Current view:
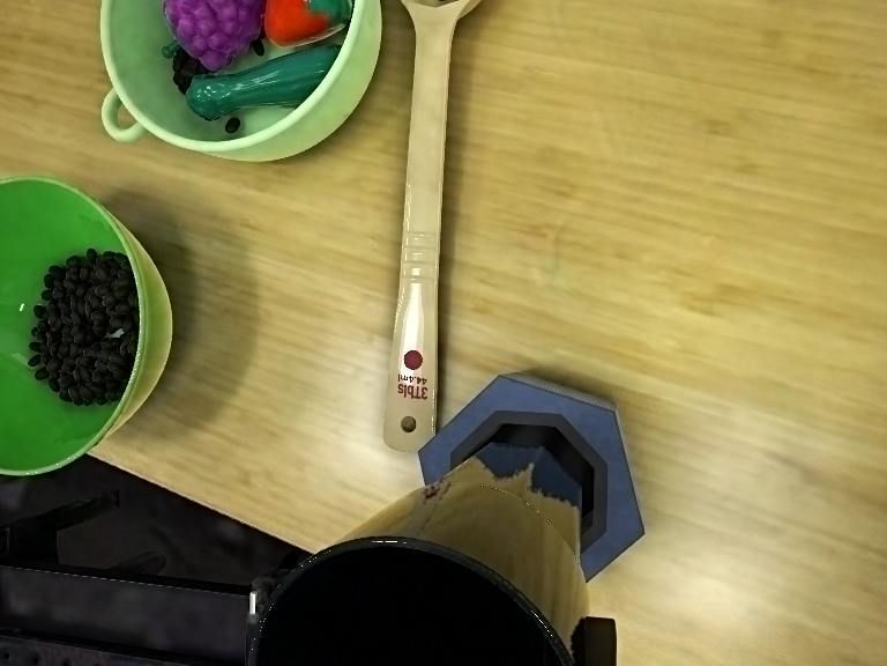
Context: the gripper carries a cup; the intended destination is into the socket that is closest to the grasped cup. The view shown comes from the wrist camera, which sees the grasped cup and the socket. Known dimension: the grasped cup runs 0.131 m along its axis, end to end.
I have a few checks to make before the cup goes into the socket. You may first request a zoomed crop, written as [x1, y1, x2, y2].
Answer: [330, 326, 670, 666]
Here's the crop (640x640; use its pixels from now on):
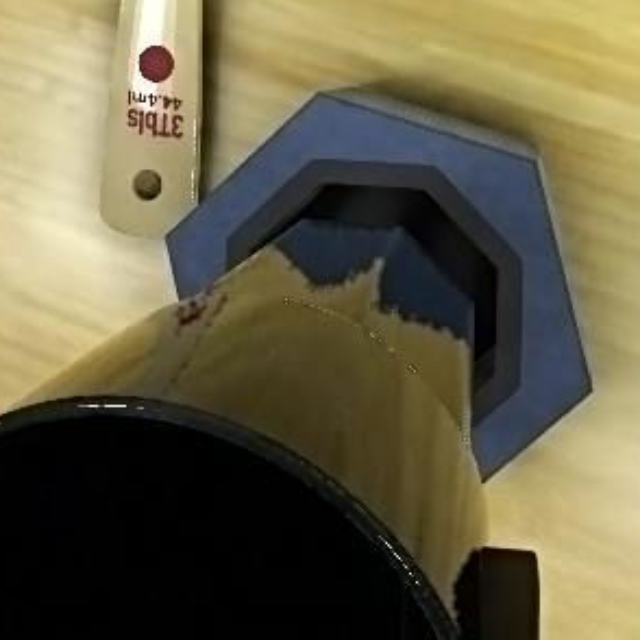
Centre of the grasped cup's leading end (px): [351, 338]
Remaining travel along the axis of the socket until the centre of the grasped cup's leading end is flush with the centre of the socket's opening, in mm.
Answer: Unclear when looking along the axis: probably 10 to 41 mm. A side view would help.
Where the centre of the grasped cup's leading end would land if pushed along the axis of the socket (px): [370, 310]
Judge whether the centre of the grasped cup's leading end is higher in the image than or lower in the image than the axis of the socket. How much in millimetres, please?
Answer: 0 mm
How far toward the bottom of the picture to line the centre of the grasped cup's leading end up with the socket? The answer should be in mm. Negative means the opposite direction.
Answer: 0
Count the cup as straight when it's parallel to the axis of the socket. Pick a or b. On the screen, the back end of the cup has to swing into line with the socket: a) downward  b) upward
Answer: b
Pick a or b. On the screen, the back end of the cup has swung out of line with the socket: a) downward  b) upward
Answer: a
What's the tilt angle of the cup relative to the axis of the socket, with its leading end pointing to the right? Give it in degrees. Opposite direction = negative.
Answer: 1.6
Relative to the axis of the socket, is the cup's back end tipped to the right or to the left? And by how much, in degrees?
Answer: 1.6° left
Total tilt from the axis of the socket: 6.9°
